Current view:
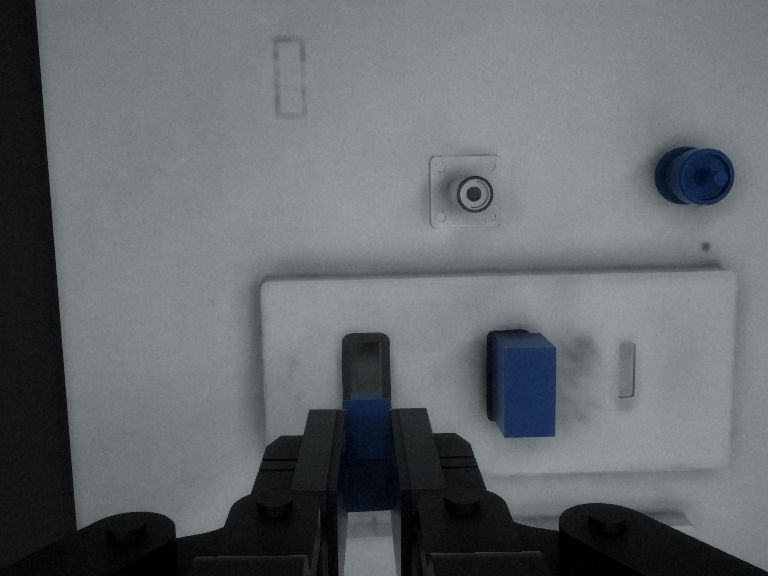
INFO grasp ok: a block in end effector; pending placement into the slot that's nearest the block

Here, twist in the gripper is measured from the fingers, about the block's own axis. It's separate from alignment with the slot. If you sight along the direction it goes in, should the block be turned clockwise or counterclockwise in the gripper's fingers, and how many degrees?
Clockwise, 2 degrees

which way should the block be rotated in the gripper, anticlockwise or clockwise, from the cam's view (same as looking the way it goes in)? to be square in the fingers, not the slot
clockwise

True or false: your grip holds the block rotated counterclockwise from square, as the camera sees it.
True

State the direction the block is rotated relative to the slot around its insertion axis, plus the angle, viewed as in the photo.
counterclockwise, 2°

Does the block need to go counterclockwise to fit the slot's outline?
No

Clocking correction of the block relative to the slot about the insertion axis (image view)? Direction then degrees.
CW 2 deg

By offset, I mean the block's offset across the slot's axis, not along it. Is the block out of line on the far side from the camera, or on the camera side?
On the far side from the camera, 2 mm.

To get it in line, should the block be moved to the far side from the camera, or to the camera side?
To the camera side, 2 mm.

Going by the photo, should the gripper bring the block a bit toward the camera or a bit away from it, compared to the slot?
A bit toward the camera, 2 mm.
